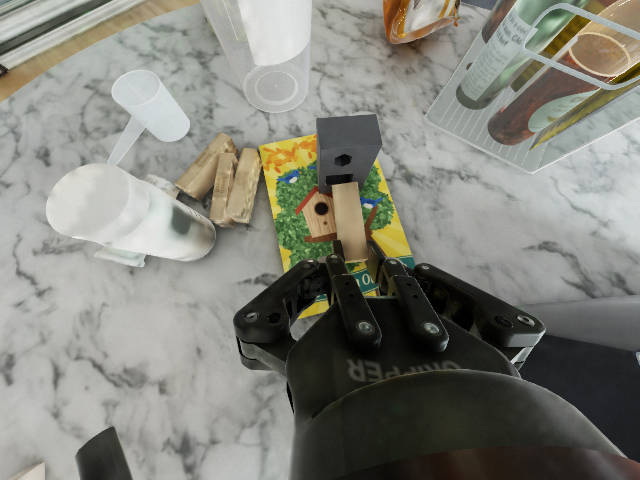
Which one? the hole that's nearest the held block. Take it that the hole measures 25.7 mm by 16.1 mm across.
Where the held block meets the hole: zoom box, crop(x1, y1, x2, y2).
crop(290, 160, 410, 280)
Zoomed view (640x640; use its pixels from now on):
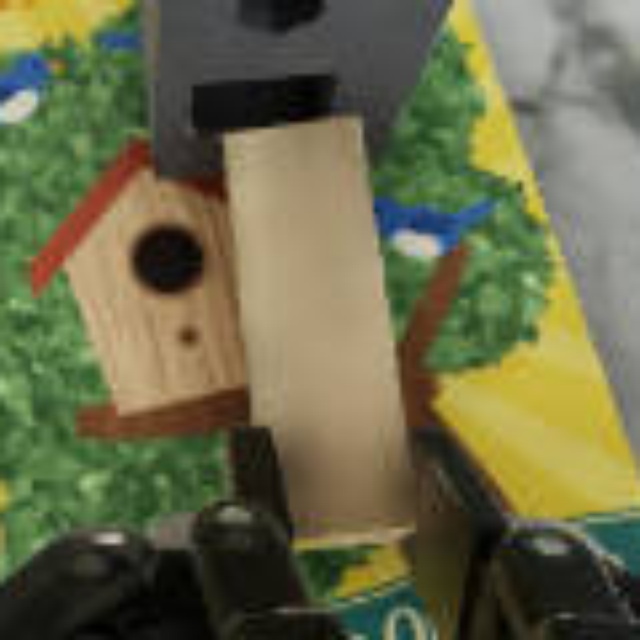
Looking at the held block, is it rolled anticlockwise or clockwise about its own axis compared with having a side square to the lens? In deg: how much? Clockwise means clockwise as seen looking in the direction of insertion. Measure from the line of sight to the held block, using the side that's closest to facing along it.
Clockwise, 4°
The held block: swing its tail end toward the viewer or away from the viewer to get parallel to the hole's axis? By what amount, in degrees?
Away, 1°
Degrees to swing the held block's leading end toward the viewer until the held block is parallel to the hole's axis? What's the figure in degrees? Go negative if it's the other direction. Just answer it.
1
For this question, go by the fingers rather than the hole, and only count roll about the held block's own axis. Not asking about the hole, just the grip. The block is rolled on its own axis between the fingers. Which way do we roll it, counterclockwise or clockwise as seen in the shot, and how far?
Clockwise, 8°
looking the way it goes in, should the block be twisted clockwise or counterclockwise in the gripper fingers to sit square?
clockwise
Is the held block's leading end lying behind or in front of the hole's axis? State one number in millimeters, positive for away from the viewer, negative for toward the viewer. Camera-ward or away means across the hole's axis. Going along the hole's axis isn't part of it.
8
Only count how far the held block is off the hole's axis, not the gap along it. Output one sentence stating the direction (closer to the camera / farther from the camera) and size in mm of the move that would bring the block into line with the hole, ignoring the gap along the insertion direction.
Move it 8 mm closer to the camera.
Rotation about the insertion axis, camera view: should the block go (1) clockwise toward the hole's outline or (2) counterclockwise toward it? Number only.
1
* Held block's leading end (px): [290, 144]
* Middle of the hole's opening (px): [261, 103]
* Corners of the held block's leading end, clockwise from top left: [221, 132], [359, 112], [354, 154], [226, 173]
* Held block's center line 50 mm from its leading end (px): [325, 400]
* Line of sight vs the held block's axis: 61°
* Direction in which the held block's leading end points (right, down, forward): [-0.09, -0.96, 0.26]
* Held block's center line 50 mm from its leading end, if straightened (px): [328, 402]
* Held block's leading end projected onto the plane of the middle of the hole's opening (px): [287, 123]
